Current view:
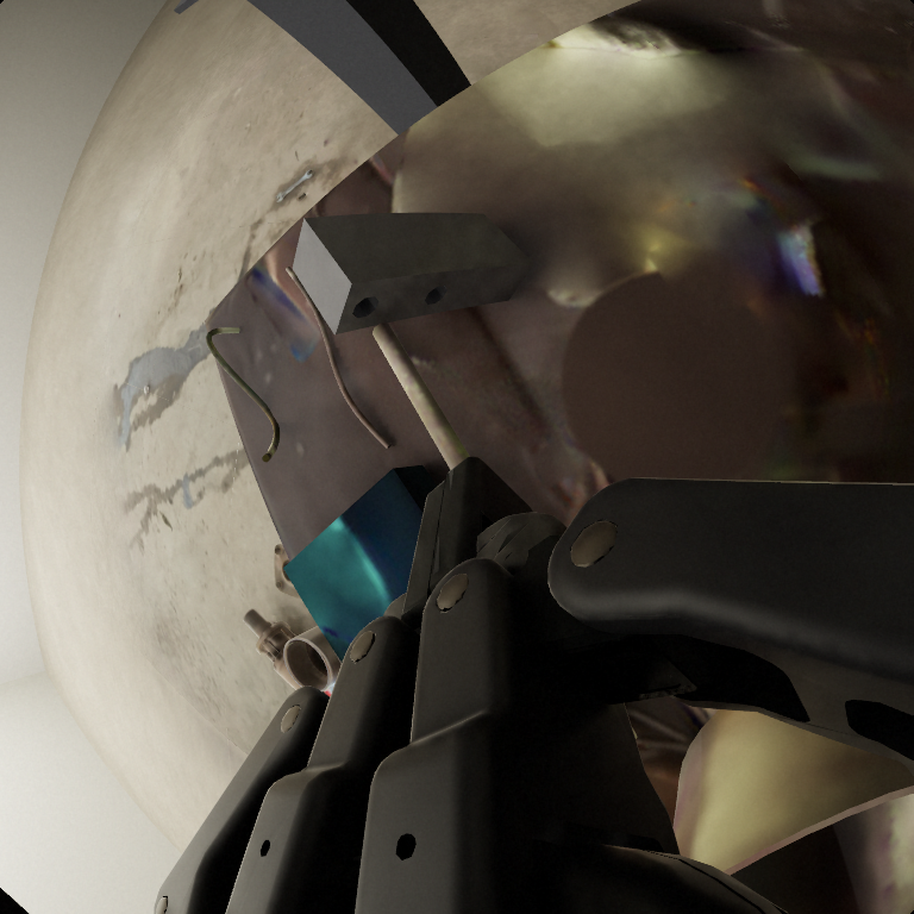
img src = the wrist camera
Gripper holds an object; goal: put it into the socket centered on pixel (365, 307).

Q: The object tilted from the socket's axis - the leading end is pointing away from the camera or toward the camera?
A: away
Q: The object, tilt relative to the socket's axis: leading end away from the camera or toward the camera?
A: away
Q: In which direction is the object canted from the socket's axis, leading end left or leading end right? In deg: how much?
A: right, 4°
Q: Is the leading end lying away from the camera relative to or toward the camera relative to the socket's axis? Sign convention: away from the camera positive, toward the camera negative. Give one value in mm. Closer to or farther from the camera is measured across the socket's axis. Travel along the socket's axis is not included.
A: 8.9
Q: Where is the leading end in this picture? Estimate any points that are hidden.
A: (381, 330)
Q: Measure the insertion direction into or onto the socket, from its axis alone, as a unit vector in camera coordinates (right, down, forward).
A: [-0.56, -0.80, 0.21]
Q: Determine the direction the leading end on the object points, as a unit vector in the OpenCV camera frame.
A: [-0.47, -0.80, 0.38]
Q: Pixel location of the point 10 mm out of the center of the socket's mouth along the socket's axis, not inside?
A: (384, 333)
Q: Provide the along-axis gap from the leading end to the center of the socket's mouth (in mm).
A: 3.2 mm
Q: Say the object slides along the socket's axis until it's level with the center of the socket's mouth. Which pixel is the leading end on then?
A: (375, 322)
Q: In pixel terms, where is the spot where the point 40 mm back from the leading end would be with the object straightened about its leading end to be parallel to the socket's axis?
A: (463, 444)
